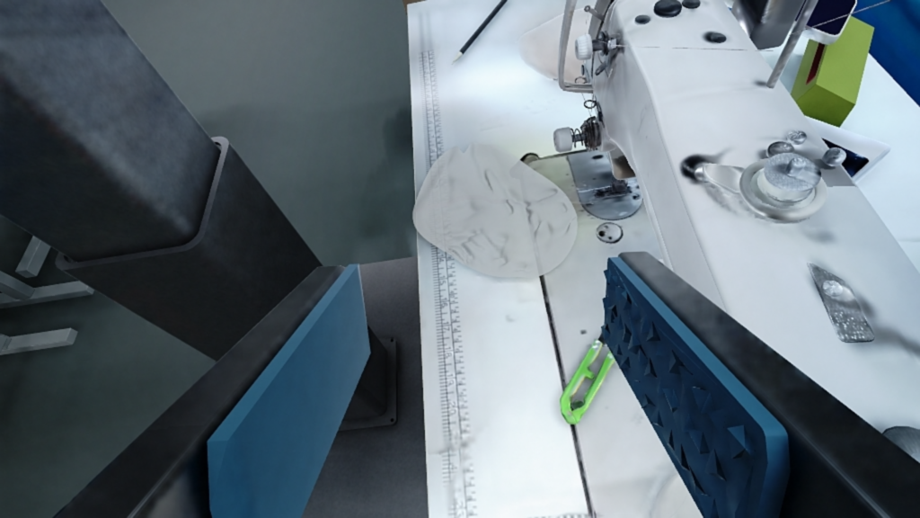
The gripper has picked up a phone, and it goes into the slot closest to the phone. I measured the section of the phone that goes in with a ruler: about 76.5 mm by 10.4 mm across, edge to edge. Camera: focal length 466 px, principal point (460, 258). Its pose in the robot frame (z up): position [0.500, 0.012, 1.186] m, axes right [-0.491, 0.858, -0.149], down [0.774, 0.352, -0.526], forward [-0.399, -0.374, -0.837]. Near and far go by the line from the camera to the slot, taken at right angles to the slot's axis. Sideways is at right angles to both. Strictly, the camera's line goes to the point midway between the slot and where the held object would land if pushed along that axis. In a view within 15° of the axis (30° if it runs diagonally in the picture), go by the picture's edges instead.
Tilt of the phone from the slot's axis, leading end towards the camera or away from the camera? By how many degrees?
Towards, 10°

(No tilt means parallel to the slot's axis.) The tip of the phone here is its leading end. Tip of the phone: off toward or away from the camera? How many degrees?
Toward, 10°

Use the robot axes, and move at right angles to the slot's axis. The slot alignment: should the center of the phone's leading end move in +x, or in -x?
+x

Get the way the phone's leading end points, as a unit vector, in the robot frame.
[0.11, 0.98, -0.17]

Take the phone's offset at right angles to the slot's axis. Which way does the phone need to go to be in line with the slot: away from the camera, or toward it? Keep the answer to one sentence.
It needs to go away from the camera.

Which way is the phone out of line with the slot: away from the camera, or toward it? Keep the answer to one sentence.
It is out of line toward the camera.

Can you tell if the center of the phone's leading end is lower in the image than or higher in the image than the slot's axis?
Higher

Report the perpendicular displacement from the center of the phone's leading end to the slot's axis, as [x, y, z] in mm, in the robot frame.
[3.8, -12.2, -35.5]

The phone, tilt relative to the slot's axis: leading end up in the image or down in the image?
Up

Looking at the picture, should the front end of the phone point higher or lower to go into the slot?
lower

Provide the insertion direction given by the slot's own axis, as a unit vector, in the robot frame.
[0.00, 0.95, -0.32]
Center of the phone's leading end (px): (846, 22)
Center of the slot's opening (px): (817, 56)
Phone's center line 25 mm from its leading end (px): (820, 12)
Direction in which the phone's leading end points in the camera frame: [0.81, 0.52, -0.27]
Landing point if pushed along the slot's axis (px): (850, 24)
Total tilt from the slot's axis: 11°
